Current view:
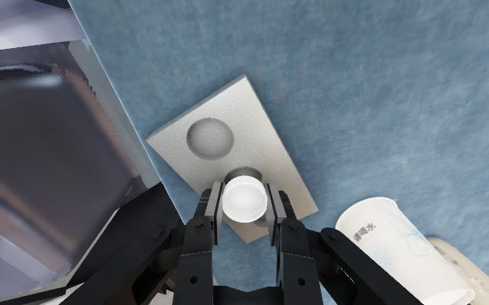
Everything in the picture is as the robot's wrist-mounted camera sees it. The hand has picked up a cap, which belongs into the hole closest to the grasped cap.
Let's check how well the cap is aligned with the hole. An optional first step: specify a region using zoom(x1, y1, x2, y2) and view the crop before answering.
zoom(190, 150, 290, 250)
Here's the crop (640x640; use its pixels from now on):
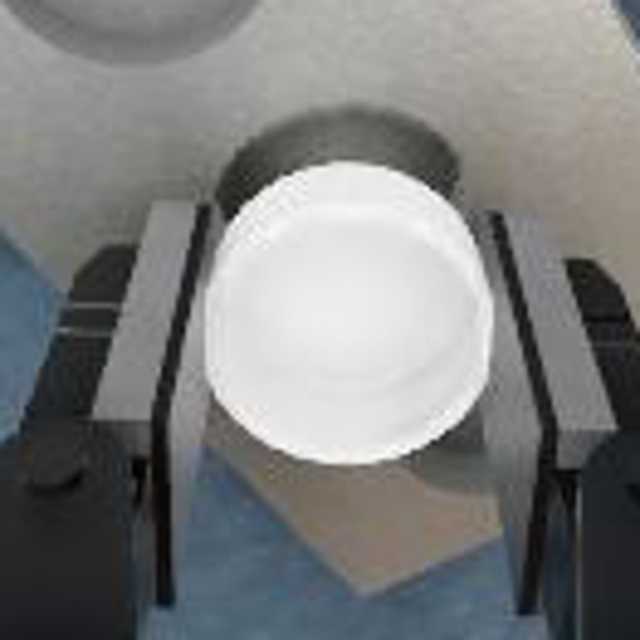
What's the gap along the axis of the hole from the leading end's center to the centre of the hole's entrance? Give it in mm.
12 mm
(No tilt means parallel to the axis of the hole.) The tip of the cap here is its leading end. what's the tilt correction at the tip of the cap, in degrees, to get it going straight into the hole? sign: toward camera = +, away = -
+11°
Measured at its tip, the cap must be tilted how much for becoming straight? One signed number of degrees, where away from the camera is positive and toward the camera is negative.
-11°
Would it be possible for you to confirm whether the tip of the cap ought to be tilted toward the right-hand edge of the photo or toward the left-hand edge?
It ought to be tilted toward the left-hand edge.
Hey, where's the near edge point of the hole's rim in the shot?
[327, 105]
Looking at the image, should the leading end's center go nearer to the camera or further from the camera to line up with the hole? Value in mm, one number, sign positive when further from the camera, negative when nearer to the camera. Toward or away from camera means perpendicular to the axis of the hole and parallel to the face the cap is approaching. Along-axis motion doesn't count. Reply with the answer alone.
0
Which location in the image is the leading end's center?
[347, 276]
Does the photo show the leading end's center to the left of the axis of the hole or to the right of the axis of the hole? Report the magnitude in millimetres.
0 mm
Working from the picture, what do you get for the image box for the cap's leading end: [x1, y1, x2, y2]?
[218, 159, 475, 385]
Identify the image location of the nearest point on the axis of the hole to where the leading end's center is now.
[351, 276]
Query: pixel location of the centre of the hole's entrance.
[342, 212]
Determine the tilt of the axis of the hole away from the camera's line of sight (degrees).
39°
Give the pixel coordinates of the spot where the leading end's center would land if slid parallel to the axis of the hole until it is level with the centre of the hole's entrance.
[338, 212]
